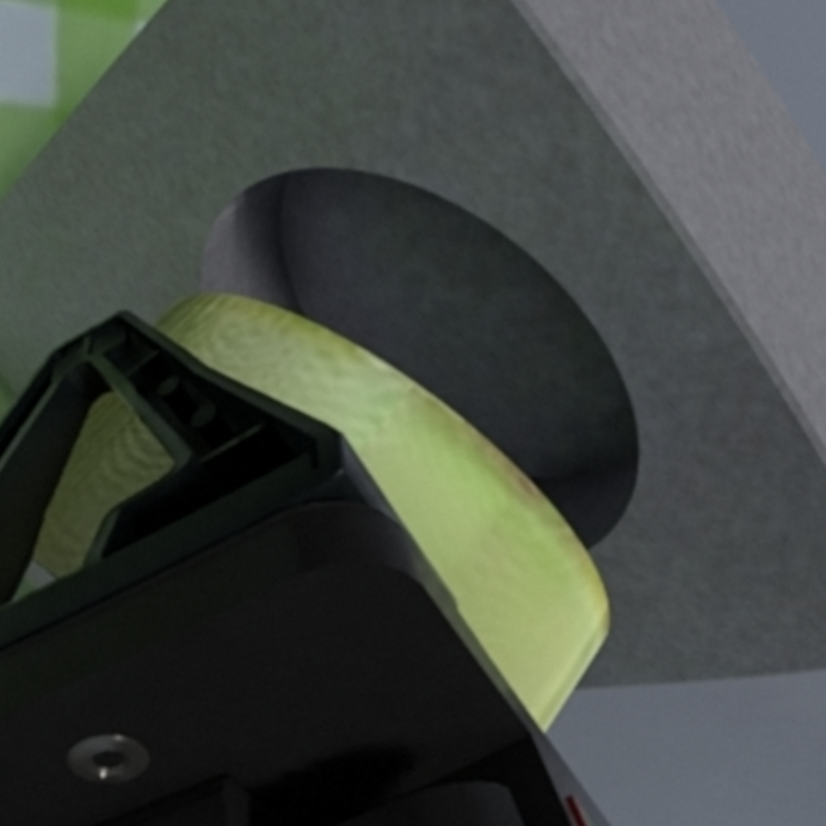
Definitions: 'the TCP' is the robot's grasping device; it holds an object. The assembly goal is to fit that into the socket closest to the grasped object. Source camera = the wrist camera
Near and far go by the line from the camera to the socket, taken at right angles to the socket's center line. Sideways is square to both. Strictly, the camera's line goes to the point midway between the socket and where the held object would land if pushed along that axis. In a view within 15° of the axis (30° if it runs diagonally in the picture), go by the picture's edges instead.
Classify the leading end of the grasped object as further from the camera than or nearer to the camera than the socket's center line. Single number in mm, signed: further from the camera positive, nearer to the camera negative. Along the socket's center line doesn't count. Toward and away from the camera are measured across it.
-4

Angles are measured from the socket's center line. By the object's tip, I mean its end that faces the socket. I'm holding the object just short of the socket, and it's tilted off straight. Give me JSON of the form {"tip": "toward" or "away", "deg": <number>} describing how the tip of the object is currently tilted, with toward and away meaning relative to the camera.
{"tip": "toward", "deg": 13}
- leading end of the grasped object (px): (371, 493)
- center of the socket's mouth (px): (400, 391)
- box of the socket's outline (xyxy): [201, 168, 639, 567]
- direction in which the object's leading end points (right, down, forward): [0.58, -0.66, 0.48]
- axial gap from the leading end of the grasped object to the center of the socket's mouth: 22 mm
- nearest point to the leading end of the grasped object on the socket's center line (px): (329, 477)
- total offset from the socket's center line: 8 mm
